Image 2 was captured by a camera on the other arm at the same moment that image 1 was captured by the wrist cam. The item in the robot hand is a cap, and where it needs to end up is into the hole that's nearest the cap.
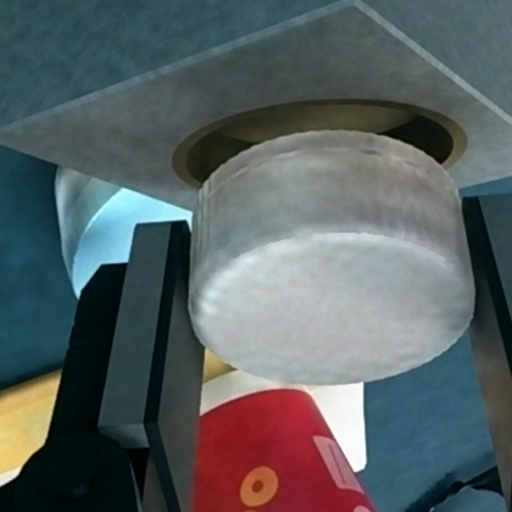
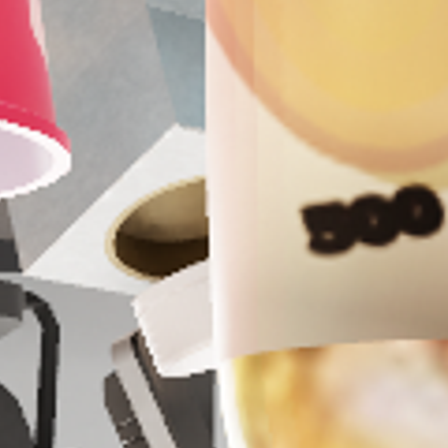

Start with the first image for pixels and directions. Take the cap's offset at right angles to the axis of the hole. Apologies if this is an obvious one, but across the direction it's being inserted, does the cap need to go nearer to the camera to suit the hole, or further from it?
further
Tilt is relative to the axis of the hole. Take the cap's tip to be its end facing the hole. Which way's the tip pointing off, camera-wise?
Away from the camera.
